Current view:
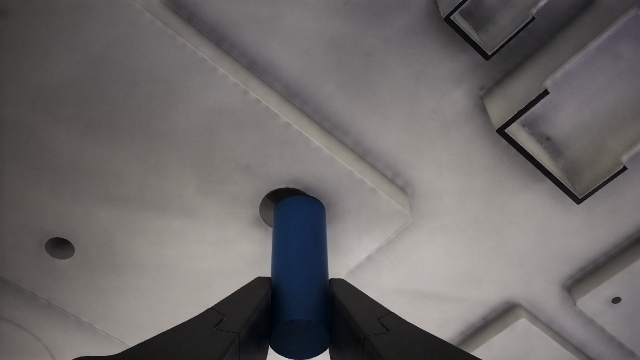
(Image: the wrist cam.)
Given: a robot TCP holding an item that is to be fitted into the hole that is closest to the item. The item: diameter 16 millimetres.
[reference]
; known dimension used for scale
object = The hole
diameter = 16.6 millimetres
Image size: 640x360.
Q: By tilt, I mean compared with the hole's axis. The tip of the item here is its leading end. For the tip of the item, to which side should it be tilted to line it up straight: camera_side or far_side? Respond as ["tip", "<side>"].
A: ["tip", "far_side"]
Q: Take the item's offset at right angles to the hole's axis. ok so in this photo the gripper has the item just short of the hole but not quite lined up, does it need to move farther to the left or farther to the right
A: farther to the left
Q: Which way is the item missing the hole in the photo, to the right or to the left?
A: It's missing it to the right.
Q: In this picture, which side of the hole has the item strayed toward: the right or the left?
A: It has strayed toward the right.
